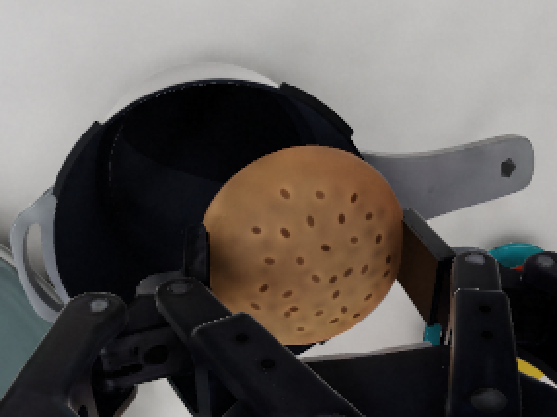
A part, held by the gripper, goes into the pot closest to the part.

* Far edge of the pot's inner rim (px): (263, 367)
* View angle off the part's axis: 29°
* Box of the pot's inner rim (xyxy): [58, 83, 374, 373]

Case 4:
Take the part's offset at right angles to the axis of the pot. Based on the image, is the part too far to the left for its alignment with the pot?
No

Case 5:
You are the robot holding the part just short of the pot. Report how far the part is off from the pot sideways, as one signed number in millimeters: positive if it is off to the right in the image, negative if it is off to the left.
+25.9 mm
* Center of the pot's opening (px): (219, 247)

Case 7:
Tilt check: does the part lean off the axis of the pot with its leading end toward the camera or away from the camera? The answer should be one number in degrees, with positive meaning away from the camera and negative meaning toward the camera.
-1
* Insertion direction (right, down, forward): [-0.04, -0.27, 0.96]
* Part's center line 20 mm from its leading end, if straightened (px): (315, 274)
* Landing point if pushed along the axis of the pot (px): (295, 233)
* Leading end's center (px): (301, 245)
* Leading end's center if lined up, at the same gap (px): (221, 260)

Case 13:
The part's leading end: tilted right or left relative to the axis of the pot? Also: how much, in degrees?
Right, 4°

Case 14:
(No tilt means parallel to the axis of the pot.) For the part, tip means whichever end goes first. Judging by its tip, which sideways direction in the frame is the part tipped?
Right
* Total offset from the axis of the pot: 0.0262 m
